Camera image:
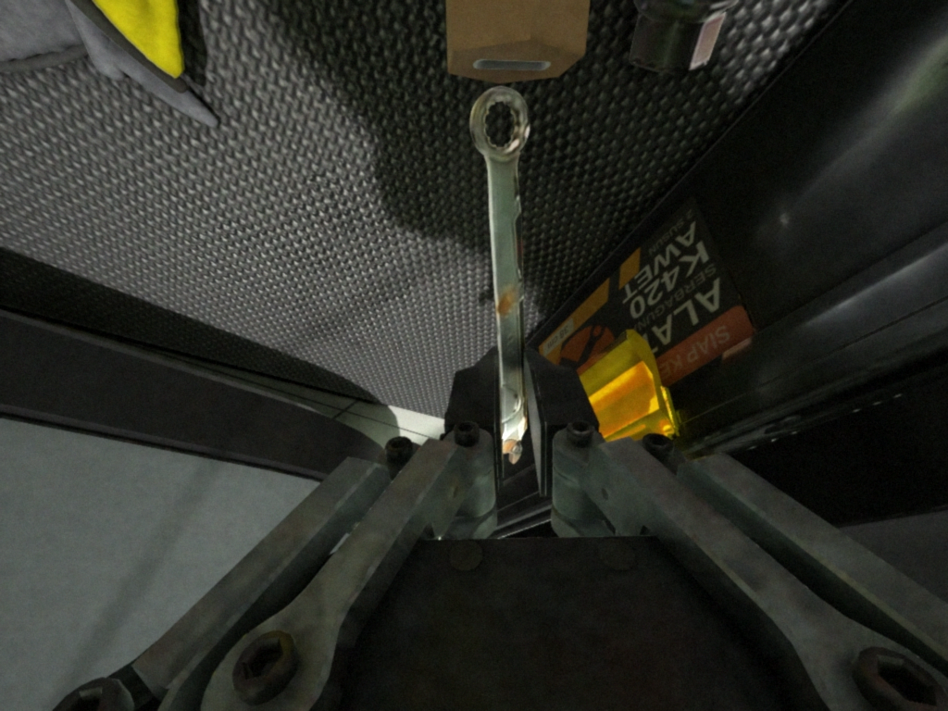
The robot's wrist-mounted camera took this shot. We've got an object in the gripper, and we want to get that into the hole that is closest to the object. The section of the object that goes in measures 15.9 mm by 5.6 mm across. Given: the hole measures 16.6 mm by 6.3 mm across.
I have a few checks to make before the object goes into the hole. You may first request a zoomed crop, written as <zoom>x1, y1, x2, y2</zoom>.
<zoom>310, 0, 650, 340</zoom>
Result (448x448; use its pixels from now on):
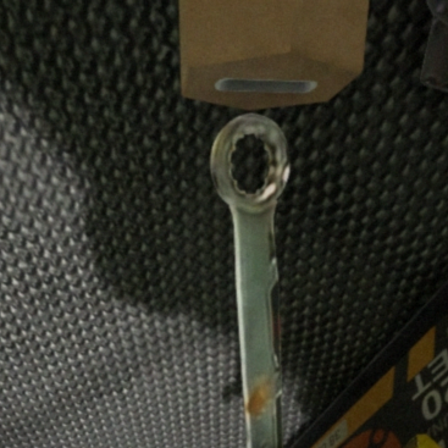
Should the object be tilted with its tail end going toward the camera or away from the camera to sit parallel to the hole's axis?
toward
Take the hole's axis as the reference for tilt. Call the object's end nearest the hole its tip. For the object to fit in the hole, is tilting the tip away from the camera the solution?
Yes
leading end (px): (249, 114)
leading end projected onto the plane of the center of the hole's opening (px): (249, 86)
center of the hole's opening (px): (265, 86)
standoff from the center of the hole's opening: 4.1 mm
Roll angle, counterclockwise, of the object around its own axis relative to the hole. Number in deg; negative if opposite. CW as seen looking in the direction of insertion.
-21
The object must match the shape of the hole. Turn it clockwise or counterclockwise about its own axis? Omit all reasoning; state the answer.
counterclockwise
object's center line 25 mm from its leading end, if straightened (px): (246, 260)
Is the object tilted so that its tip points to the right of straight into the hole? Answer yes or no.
no
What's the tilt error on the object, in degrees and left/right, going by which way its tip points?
3° left
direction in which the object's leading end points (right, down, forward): [-0.07, -0.86, -0.51]
